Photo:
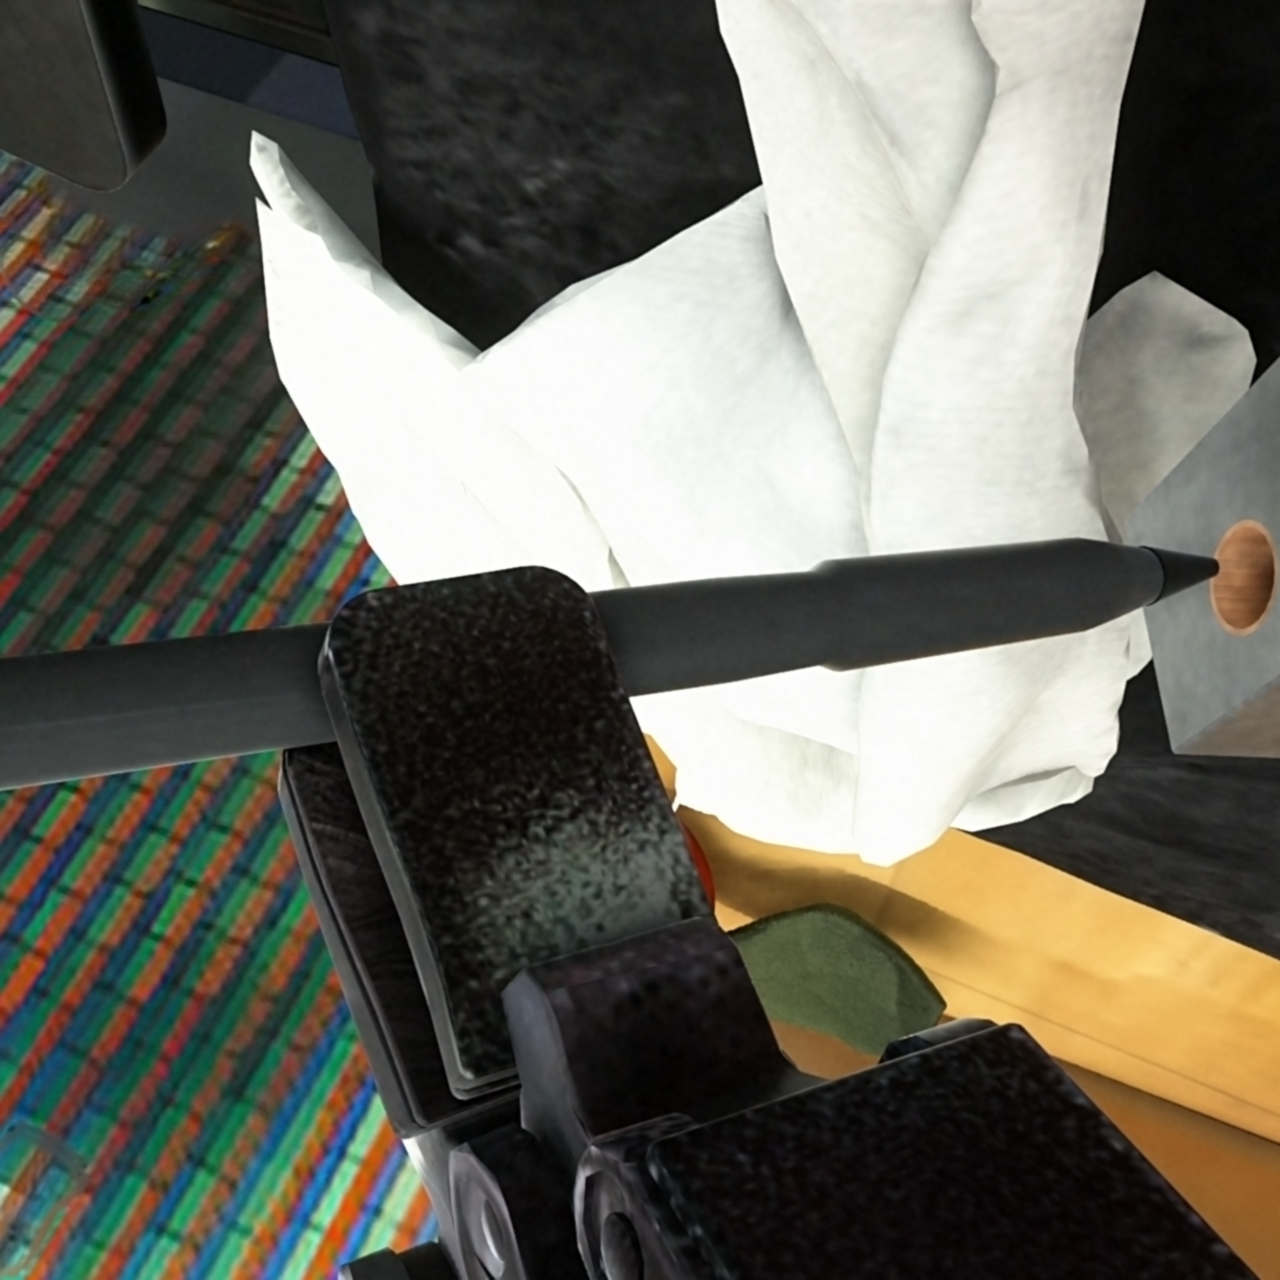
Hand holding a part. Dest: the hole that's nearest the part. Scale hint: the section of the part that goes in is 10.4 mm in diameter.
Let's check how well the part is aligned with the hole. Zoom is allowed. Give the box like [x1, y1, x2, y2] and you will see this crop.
[710, 280, 1280, 850]
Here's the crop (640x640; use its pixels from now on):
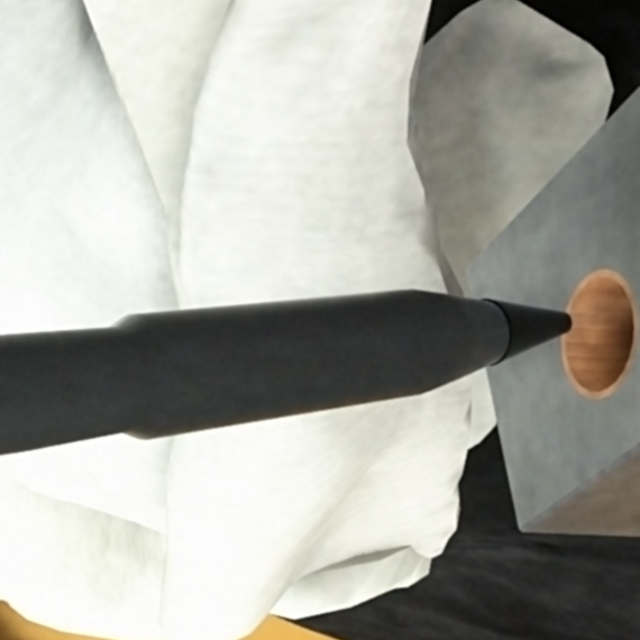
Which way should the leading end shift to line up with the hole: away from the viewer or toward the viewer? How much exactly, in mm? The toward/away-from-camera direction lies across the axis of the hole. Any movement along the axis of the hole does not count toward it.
Away, 6.8 mm
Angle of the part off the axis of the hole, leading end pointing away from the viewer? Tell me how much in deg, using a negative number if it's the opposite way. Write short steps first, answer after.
If it were straight, the part would be seen about 58° from end-on
It's seen about 44° from end-on
Its back end leans 58 - 44 = 14° toward the viewer, so its leading end points away from the viewer
So: 14
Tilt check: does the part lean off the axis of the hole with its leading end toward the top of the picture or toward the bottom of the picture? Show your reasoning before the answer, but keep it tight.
Leading end at (563, 322)
50 mm back along its center line: (128, 378)
If it were straight, that would be at (72, 291)
The difference has a component of 80.8 px toward the bottom of the picture
At about 11.19 px/mm, that's 80.8 / 11.19 = 7.2 mm
Its back end leans asin(7.2 / 50) = 8° that way, so its leading end points toward the top of the picture
So: Up
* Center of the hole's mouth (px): (598, 334)
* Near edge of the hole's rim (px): (633, 336)
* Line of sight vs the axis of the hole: 57 deg
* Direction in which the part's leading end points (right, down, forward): [0.91, -0.12, 0.40]
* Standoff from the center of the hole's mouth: 8.2 mm
